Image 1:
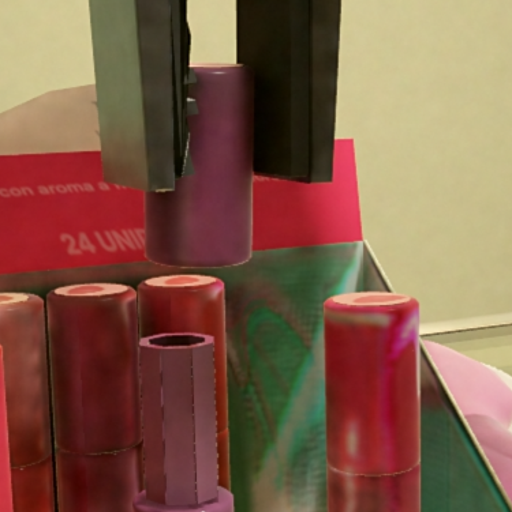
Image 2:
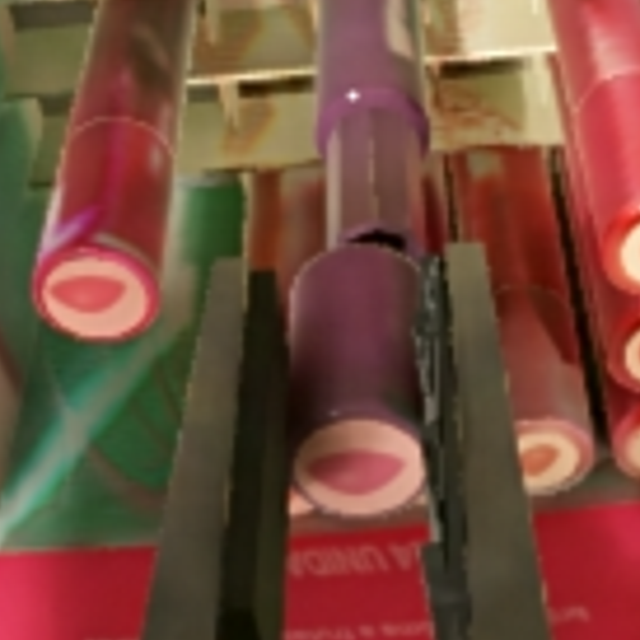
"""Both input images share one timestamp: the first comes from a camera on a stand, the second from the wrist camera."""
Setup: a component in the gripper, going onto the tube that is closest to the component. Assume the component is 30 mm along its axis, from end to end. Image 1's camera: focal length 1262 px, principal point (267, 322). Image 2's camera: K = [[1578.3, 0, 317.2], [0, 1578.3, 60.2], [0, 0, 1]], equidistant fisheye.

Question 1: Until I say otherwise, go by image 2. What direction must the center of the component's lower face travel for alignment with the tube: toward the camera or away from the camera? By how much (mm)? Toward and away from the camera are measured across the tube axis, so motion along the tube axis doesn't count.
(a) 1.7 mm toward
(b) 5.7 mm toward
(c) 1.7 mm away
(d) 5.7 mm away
d

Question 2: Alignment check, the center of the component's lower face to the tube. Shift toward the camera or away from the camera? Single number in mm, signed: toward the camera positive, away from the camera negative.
-5.7

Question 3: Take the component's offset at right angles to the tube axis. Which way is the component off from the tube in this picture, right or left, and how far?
Left, 2.2 mm

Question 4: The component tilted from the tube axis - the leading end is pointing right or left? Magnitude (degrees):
1 degree right

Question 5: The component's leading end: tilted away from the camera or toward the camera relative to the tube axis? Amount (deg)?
4 degrees away

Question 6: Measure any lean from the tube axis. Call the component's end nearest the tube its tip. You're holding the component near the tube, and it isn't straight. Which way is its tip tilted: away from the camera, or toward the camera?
away
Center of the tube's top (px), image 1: (176, 340)
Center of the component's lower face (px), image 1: (197, 257)
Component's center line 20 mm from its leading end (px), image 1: (198, 131)
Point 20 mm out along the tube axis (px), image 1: (172, 219)
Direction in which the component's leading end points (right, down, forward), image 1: [-0.02, 0.97, 0.25]
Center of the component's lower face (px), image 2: (361, 298)
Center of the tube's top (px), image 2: (377, 258)
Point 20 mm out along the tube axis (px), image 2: (381, 364)
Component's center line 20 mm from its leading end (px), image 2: (360, 406)
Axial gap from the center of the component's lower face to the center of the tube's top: 14.2 mm
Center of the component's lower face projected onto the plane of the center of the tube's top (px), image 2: (359, 225)
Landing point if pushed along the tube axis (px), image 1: (201, 345)

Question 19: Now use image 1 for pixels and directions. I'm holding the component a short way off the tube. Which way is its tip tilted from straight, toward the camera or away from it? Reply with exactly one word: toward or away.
away

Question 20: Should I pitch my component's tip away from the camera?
No.

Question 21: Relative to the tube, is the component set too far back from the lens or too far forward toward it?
Too far forward toward the lens, 4.7 mm.

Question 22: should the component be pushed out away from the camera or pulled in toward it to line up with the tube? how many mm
pushed out away from the camera, 4.7 mm
